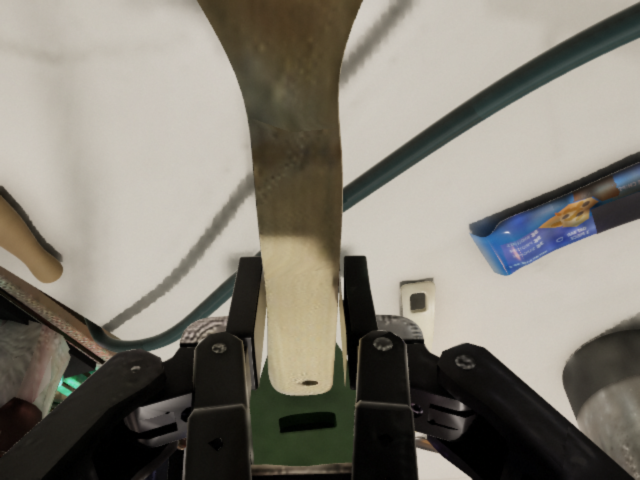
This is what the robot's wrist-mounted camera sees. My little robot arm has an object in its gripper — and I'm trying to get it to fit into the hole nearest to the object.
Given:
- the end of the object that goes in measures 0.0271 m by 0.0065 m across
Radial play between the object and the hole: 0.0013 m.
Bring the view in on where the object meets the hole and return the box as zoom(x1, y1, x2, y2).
zoom(170, 210, 440, 480)
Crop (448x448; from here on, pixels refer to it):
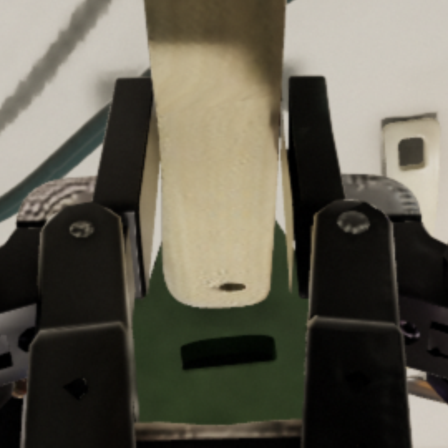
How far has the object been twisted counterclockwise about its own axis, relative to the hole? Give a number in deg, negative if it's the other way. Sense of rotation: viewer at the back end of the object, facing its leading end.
-5
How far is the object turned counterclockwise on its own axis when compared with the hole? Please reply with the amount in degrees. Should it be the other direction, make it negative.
-5
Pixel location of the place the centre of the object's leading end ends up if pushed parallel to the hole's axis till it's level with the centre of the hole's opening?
x=221, y=343
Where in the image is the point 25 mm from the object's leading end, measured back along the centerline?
x=218, y=267
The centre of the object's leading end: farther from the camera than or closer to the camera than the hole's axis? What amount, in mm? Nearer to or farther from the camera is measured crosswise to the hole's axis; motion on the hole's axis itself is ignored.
2.5 mm farther
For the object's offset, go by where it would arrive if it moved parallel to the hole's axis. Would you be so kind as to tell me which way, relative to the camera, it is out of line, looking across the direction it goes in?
Away from the camera
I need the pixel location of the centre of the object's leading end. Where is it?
x=220, y=298
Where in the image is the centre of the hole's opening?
x=228, y=350
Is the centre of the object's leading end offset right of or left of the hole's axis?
Left
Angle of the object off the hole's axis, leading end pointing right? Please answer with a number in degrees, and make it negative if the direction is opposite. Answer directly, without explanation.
1
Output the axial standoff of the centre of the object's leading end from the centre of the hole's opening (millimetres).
31.7
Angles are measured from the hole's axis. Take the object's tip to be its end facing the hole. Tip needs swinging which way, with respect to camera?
Toward the camera.
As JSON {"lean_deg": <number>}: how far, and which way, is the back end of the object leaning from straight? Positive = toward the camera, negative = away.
{"lean_deg": 7}
